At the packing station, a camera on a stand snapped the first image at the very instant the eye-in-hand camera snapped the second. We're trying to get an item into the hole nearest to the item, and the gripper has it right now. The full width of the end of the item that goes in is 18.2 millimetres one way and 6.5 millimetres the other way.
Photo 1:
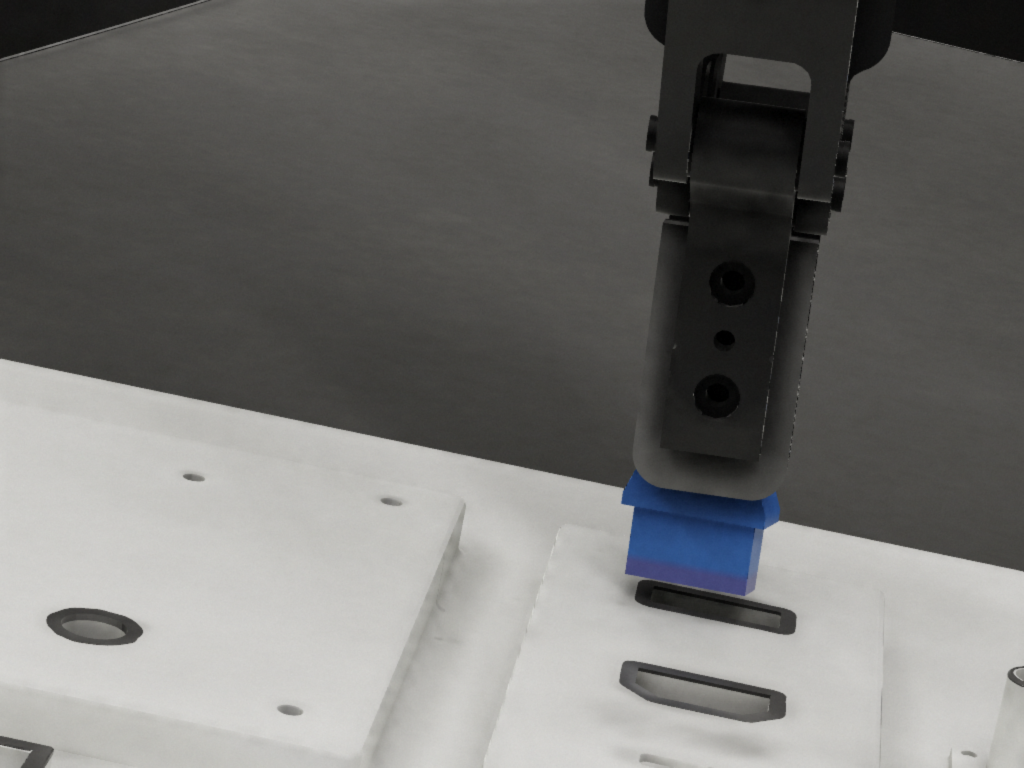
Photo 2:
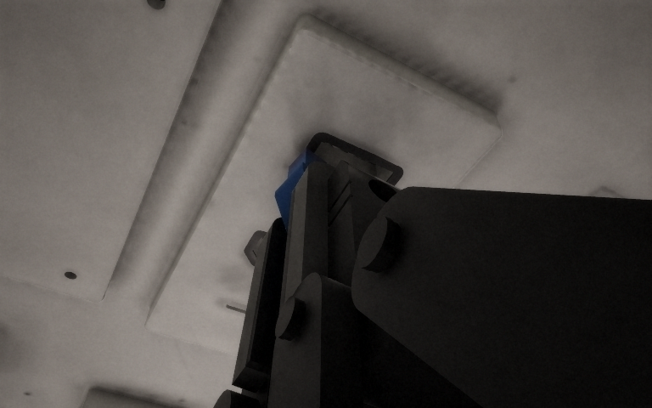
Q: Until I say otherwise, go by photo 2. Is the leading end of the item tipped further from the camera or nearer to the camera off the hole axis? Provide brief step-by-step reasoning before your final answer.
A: If it were straight, the item would be seen about 40° from end-on
It's seen about 31° from end-on
Its back end leans 40 - 31 = 9° nearer to the camera, so its leading end points further from the camera
Answer: further
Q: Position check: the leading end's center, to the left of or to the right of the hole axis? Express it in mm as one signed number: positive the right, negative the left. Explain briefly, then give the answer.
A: Leading end at (328, 179), hole at (351, 168)
Gap along the axis ≈ 3.9 mm
Pushed straight in, it lands at (328, 168)
Its miss has a component of 22.7 px to the left
Scale that way ≈ 4.26 px/mm
Offset = 22.7 / 4.26 = 5.3 mm
Answer: -5.3
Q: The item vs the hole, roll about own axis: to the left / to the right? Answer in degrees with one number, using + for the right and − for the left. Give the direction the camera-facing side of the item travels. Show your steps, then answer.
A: Across its leading end, its midline runs from (297, 157) to (357, 200)
Matched to the hole, that would run from (293, 163) to (362, 195)
So it's rolled about 11° to the right
Answer: 11
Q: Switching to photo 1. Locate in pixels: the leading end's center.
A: (689, 581)
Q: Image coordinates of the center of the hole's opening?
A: (716, 606)
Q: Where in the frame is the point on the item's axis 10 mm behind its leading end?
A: (699, 514)
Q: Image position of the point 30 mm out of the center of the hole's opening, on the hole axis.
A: (756, 414)
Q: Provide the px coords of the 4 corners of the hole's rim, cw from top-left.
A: (653, 585), (782, 612), (780, 628), (649, 601)
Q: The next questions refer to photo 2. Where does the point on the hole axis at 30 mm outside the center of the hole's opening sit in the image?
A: (354, 266)
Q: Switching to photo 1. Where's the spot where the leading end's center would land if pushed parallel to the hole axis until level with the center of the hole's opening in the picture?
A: (684, 606)
